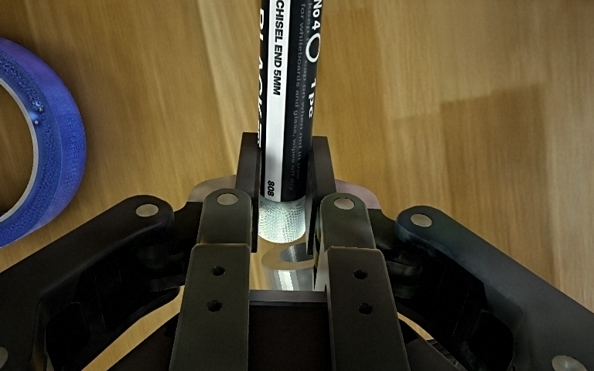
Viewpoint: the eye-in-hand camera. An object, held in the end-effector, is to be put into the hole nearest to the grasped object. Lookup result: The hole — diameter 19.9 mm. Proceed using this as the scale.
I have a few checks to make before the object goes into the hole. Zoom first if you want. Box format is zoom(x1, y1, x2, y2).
zoom(160, 20, 430, 290)
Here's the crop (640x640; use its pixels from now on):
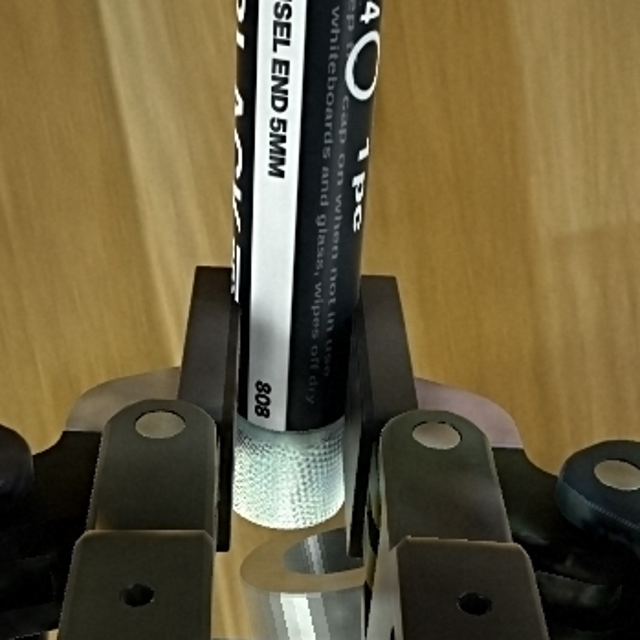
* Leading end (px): (285, 492)

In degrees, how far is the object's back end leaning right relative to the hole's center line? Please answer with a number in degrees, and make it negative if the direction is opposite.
13

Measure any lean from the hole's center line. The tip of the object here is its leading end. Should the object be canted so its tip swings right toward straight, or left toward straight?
Right

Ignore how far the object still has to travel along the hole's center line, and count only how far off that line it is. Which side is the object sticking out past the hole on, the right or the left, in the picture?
left
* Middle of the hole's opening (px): (343, 548)
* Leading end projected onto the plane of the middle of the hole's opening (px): (300, 562)

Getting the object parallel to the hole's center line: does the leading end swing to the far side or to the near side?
Near side

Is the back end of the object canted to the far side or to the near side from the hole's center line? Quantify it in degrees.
Near side, 22°

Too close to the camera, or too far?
Too close.

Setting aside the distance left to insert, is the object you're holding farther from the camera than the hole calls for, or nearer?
Nearer
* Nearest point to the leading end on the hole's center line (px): (329, 478)
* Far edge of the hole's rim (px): (338, 528)
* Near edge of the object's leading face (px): (286, 530)
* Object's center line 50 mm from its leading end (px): (301, 180)
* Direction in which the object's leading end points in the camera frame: [-0.06, 0.85, 0.53]
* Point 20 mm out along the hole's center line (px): (318, 426)

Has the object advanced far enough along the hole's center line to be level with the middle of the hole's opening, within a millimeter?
No
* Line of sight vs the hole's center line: 70°
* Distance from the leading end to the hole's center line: 7.4 mm
